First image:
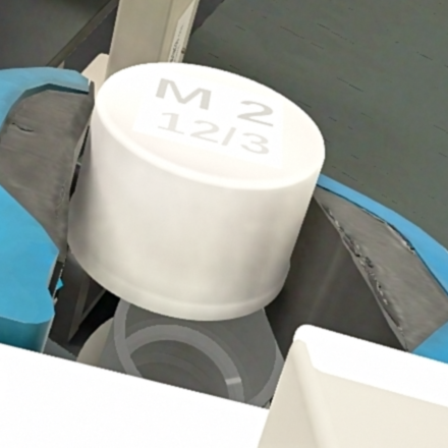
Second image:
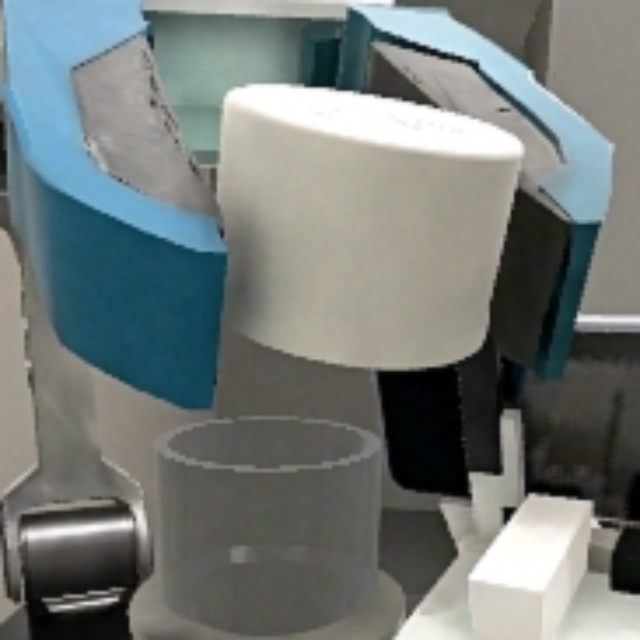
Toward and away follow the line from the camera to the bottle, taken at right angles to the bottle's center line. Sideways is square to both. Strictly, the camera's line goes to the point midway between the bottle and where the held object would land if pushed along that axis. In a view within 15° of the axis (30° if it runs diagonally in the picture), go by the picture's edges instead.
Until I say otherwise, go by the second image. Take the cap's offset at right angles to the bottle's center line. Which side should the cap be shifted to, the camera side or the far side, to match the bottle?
The far side, 2 mm.

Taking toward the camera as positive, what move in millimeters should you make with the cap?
-2 mm

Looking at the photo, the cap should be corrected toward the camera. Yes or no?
No

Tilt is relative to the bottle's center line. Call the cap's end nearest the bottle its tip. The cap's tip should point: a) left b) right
b

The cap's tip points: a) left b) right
a

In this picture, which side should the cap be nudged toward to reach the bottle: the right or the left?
It should be nudged toward the left.

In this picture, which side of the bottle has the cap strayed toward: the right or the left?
It has strayed toward the right.

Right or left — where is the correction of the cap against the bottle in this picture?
Left

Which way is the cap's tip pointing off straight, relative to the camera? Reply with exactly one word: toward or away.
away

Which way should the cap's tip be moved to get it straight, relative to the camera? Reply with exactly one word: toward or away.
toward
